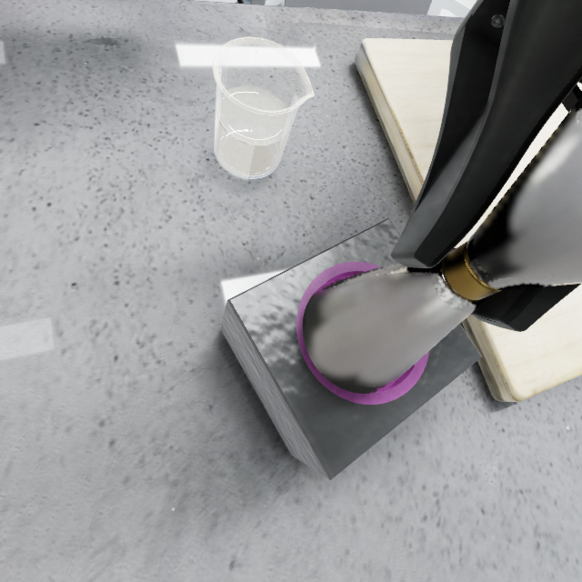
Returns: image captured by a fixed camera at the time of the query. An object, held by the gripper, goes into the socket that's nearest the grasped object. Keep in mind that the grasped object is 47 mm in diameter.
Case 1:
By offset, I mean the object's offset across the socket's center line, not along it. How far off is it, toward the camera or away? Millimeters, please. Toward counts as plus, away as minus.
+7.2 mm
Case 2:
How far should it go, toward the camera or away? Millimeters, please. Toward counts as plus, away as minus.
-7.2 mm
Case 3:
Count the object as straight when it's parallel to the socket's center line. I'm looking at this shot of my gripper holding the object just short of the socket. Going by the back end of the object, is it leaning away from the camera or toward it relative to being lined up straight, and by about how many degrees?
Away from the camera, 5°
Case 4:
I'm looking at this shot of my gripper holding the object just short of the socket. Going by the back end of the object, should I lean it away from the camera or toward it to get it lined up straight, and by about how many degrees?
Toward the camera, 5°
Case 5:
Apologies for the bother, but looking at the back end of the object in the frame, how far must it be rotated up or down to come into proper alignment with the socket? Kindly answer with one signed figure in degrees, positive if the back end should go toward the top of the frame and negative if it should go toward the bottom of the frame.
-3°
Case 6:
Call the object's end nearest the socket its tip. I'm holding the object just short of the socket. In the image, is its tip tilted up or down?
Down
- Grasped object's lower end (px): (357, 332)
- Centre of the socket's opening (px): (366, 328)
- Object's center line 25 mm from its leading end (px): (392, 314)
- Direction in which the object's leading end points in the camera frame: [-0.29, 0.35, 0.89]
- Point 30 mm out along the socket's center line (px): (404, 312)
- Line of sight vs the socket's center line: 28°
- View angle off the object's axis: 31°
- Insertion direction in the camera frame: [-0.24, 0.29, 0.93]
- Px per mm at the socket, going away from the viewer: 2.1
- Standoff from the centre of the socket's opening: 6.0 mm
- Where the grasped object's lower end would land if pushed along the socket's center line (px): (351, 335)
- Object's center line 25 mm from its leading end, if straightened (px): (389, 319)
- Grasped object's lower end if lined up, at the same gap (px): (372, 326)
